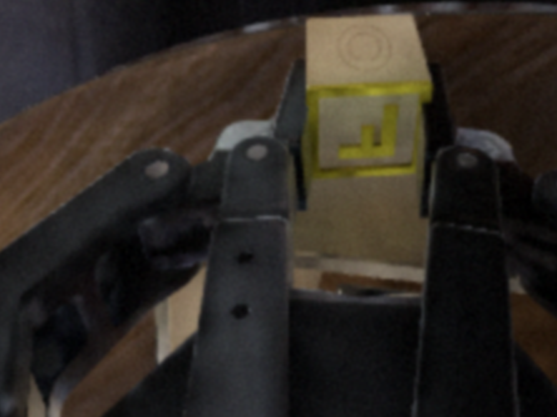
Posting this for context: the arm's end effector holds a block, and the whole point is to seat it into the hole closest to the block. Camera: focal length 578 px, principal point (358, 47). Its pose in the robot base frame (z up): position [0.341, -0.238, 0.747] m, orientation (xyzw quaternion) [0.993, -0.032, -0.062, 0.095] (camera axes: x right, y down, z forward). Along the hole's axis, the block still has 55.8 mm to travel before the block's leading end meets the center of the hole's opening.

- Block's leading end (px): (360, 134)
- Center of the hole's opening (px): (387, 327)
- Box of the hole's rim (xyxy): [319, 285, 445, 379]
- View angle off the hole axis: 53.0°
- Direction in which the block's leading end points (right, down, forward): [0.00, 0.82, 0.57]
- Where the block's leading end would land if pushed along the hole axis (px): (354, 315)
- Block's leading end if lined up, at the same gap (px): (395, 142)
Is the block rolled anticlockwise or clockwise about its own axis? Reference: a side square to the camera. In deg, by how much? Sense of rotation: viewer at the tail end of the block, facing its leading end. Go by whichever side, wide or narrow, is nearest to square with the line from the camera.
Anticlockwise, 4.9°
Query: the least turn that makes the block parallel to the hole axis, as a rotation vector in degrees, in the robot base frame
[-23, 3, 1]
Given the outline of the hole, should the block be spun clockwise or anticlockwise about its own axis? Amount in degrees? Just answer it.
Clockwise, 12.4°
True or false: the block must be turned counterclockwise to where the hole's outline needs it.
False
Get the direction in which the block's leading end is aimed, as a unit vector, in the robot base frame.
[-0.12, -0.91, -0.39]
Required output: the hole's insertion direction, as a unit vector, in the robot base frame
[-0.11, -0.99, 0.00]
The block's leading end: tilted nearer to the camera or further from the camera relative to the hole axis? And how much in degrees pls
Further, 23.2°
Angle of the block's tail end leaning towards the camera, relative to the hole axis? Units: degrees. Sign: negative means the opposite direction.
23.2
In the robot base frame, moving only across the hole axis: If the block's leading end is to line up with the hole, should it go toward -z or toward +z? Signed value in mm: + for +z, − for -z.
3.7
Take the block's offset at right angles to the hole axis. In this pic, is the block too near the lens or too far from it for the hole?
Too far
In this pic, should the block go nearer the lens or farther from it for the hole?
Nearer
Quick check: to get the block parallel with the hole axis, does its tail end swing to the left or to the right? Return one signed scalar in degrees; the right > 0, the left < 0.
0.4
